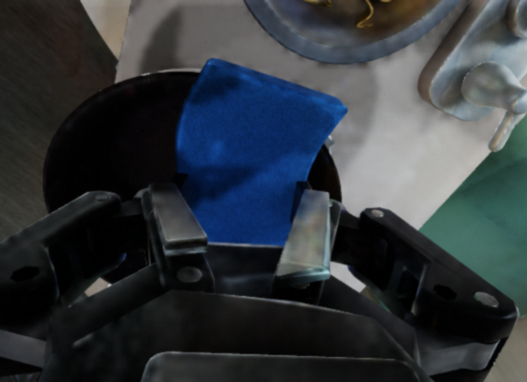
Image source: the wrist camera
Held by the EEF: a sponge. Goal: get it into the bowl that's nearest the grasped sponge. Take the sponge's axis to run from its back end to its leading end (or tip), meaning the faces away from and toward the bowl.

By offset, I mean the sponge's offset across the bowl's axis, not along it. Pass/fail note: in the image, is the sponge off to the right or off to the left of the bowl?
Off to the right

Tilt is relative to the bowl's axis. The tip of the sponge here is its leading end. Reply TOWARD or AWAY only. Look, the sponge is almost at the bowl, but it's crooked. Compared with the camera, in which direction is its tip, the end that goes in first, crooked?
AWAY

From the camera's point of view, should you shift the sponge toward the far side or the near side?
The far side
